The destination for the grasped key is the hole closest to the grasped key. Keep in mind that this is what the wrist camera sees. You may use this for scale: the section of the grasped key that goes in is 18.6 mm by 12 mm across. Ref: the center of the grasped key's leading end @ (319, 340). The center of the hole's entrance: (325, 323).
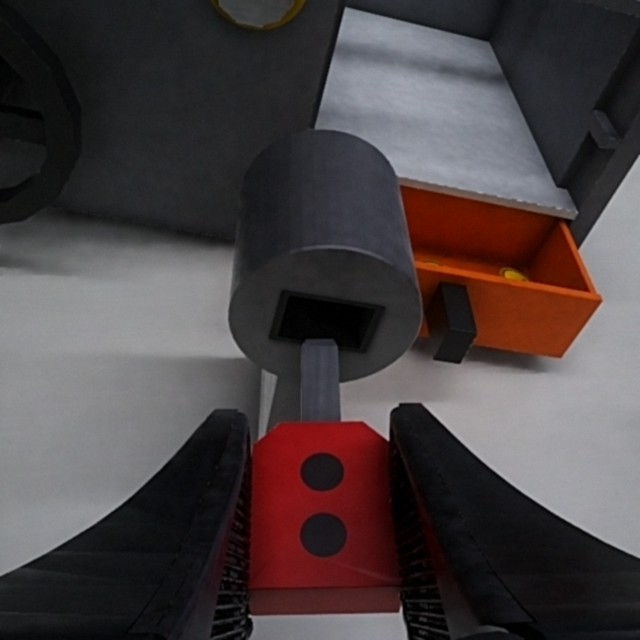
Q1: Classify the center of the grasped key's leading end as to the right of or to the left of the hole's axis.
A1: left
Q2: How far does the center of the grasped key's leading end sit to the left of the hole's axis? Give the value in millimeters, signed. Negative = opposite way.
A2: 1.6
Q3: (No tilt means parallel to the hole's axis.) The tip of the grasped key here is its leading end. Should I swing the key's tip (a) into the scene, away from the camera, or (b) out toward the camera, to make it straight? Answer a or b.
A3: a
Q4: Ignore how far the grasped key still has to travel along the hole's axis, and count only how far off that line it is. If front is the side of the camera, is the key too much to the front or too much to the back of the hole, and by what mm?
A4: Too much to the front, 2.0 mm.
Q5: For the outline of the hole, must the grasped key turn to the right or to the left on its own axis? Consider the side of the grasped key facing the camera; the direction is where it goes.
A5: right
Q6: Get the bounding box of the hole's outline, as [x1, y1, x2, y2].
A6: [277, 295, 376, 348]
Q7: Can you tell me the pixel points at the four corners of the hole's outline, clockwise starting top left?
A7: (289, 295), (376, 309), (359, 348), (277, 336)
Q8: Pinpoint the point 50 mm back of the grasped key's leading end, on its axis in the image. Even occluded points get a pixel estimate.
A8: (323, 555)
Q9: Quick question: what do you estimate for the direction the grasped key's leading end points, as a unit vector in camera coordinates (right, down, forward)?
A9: [-0.02, -0.73, 0.68]
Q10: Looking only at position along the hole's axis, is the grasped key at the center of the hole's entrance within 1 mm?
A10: no
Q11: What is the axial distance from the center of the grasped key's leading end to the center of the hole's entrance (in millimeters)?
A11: 7.3 mm
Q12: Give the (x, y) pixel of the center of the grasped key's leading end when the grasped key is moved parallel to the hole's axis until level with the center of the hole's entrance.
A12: (318, 317)
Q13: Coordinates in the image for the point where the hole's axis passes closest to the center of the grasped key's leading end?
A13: (326, 346)
